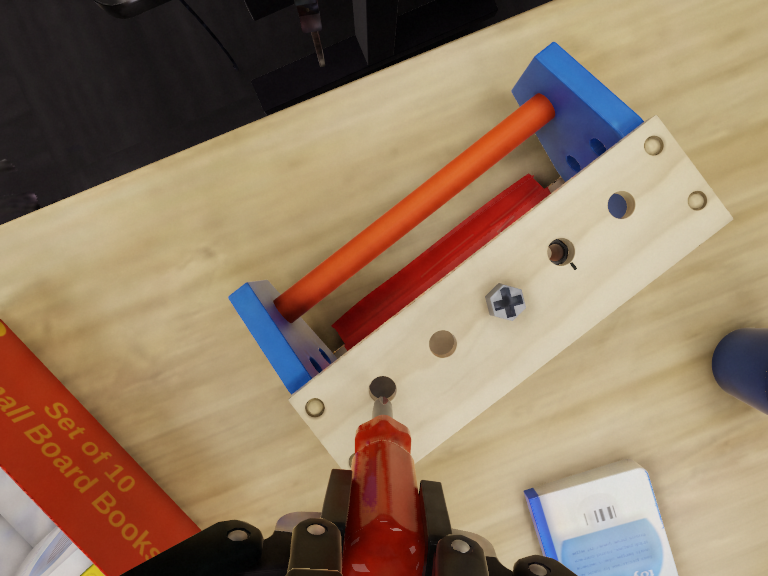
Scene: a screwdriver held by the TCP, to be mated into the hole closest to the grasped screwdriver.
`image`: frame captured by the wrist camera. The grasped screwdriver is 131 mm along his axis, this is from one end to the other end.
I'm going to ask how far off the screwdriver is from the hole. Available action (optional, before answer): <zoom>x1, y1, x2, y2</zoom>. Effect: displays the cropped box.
<zoom>340, 340, 440, 440</zoom>
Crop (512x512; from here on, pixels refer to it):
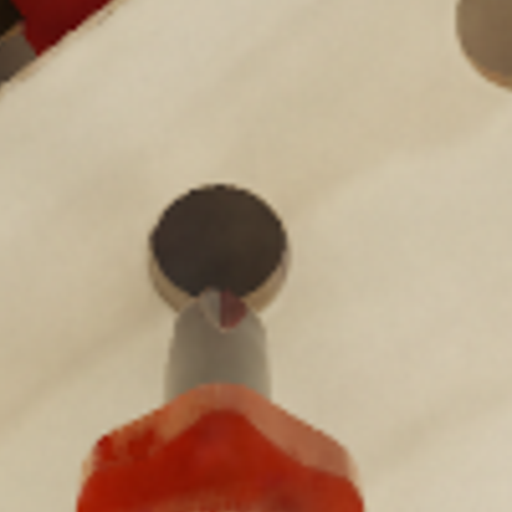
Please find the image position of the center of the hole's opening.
(219, 255)
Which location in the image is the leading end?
(217, 307)
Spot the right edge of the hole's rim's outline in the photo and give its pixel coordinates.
(289, 255)
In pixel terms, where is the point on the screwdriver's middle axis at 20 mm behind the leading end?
(217, 379)
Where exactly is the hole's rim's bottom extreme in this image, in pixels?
(219, 325)
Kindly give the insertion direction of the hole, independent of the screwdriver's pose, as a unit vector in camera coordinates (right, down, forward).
[-0.01, -0.04, 1.00]
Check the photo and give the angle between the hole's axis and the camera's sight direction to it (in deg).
14
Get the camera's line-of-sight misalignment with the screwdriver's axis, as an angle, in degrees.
20
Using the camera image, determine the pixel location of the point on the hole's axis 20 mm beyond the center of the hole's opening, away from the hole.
(220, 305)
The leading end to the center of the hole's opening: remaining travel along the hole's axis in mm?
Unclear when looking along the axis: roughly 0 to 9 mm. A side view would settle it.
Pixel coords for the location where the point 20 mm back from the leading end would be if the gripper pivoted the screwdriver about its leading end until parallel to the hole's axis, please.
(218, 361)
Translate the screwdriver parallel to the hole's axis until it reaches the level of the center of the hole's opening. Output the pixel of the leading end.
(216, 301)
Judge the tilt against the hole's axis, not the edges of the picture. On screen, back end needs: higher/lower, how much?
Higher, 5°
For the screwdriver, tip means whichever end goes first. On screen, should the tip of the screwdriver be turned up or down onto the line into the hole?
down
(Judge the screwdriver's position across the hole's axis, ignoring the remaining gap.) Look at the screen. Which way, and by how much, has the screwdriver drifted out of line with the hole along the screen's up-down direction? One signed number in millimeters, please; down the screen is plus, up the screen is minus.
+4.8 mm
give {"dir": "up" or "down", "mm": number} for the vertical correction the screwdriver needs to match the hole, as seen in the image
{"dir": "up", "mm": 4.8}
